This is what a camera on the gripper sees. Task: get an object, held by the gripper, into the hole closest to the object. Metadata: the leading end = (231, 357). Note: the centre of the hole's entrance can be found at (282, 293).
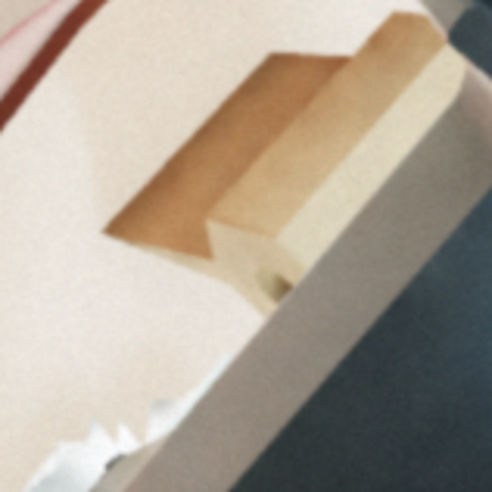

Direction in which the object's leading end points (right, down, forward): [0.47, -0.77, 0.43]
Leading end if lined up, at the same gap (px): (231, 352)
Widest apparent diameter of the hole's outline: 74 px
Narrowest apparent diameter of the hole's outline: 25 px
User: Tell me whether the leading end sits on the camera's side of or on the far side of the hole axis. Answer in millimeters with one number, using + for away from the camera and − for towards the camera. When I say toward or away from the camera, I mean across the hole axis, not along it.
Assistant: 2
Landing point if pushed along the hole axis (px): (281, 298)
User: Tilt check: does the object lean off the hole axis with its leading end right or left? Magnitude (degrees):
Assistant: 10° left
